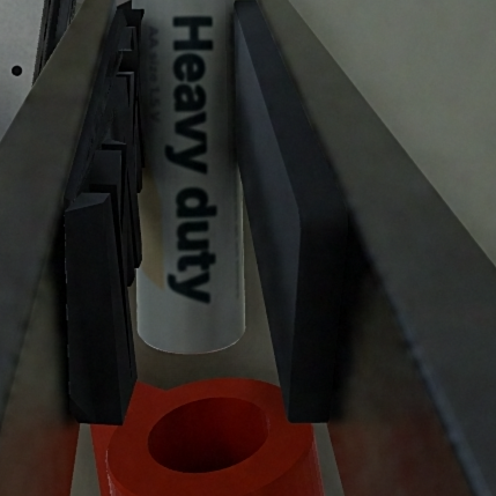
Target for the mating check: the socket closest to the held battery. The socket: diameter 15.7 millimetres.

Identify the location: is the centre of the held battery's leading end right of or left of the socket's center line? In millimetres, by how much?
0.2 mm left
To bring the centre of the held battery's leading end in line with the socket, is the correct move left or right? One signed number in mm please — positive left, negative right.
-0.2
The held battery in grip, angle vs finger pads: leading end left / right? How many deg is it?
0°
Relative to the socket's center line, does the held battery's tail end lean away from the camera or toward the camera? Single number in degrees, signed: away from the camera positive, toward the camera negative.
+1
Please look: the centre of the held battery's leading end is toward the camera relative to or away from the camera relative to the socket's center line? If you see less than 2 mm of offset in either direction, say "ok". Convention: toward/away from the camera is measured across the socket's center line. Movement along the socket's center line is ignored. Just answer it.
away
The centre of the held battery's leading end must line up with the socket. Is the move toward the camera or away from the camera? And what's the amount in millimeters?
2.7 mm toward
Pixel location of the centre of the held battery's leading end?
[191, 334]
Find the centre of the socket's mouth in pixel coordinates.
[208, 431]
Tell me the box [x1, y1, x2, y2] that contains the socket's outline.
[147, 397, 269, 473]
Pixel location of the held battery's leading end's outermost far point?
[188, 313]
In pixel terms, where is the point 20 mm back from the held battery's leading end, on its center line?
[188, 181]
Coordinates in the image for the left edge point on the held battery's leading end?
[137, 336]
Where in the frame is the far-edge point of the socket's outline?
[203, 398]
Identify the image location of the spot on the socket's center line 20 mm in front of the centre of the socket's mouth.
[183, 274]
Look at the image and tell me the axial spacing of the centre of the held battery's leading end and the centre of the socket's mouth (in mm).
11.3
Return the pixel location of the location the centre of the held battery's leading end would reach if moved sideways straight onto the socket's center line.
[194, 343]
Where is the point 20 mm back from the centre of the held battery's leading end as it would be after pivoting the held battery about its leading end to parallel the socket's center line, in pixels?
[167, 183]
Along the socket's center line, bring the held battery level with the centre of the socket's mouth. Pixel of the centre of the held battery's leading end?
[205, 419]
